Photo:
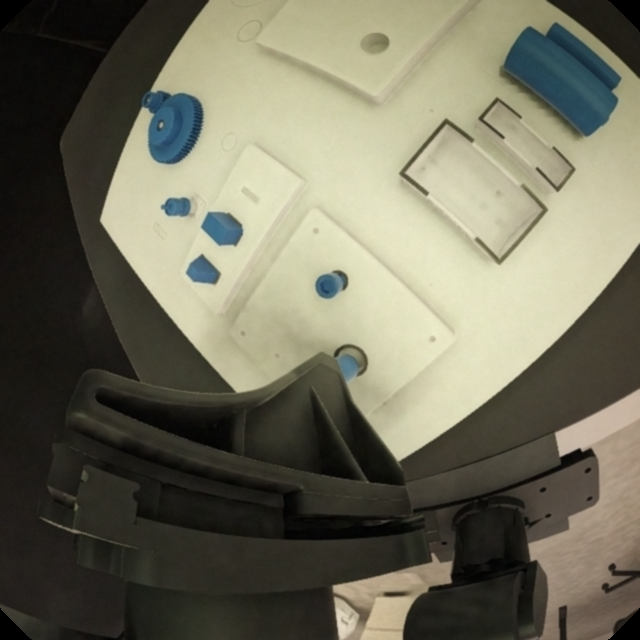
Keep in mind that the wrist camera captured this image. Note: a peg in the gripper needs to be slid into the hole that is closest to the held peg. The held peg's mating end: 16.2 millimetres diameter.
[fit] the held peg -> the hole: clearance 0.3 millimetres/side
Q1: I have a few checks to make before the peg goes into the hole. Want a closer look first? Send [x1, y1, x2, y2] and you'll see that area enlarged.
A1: [300, 320, 400, 420]
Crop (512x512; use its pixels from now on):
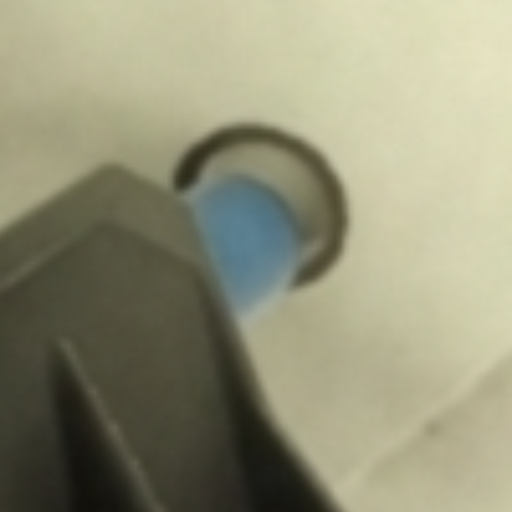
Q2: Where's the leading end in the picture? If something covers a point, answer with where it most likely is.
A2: x=239, y=239
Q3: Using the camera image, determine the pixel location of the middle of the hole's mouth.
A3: x=260, y=210
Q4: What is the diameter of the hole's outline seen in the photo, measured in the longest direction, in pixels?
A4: 143
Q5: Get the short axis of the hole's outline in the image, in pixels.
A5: 124
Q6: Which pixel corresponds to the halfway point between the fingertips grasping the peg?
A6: x=75, y=233
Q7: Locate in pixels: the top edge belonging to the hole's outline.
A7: x=263, y=143
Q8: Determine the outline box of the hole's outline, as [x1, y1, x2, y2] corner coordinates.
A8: [192, 142, 329, 274]
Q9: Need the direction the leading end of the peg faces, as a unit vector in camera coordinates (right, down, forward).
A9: [0.47, -0.13, 0.87]
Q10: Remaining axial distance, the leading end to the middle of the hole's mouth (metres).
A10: 0.0053 m
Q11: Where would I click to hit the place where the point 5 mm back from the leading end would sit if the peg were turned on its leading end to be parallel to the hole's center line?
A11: x=226, y=257
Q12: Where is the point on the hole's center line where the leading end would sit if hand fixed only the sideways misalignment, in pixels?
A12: x=246, y=227
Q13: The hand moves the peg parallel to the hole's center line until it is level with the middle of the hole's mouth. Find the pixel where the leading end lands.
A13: x=252, y=221
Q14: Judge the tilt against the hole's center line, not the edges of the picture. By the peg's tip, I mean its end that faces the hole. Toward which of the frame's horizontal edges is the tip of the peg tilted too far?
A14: Toward the bottom edge
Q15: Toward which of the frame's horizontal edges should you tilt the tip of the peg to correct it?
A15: Toward the top edge
